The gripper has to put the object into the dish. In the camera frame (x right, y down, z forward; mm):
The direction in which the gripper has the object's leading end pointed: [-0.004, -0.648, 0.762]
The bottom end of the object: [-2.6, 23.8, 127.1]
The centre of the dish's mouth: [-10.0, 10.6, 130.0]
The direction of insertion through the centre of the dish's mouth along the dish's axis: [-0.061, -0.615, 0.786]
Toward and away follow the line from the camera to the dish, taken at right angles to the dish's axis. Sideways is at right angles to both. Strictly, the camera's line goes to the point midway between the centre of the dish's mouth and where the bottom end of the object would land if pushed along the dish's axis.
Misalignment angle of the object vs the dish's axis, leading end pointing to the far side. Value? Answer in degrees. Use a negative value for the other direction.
-2.4

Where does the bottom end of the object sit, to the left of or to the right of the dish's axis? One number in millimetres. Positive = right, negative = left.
7

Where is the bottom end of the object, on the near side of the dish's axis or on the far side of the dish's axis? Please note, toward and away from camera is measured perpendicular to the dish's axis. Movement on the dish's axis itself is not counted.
far side

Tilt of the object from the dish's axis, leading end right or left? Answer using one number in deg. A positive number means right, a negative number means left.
3.2
